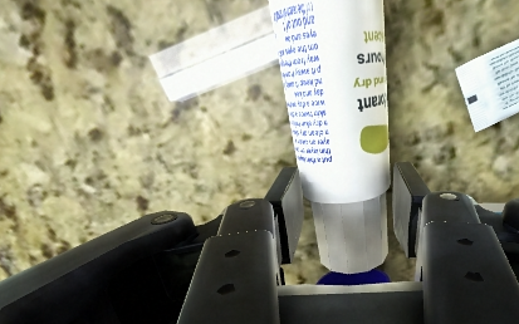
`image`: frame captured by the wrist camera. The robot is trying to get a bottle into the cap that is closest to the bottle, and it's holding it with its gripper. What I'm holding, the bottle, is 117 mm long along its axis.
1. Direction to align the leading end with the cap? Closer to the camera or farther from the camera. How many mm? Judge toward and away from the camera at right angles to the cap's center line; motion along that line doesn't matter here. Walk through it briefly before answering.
Leading end at [353, 253], cap at [351, 283]
Gap along the axis ≈ 14.1 mm
Pushed straight in, it lands at [356, 279]
Its miss has a component of 3.9 px farther from the camera
Scale that way ≈ 1.02 px/mm
Offset = 3.9 / 1.02 = 3.8 mm
So: 3.8 mm closer
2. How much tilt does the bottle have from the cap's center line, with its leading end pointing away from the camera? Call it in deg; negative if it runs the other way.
9
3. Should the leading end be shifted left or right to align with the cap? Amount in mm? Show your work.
Leading end at [353, 253], cap at [351, 283]
Gap along the axis ≈ 14.1 mm
Pushed straight in, it lands at [356, 279]
Its miss has a component of 5.1 px right
Scale that way ≈ 2.06 px/mm
Offset = 5.1 / 2.06 = 2.5 mm
So: 2.5 mm left
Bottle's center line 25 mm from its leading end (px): [348, 205]
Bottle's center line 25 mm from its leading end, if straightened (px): [347, 202]
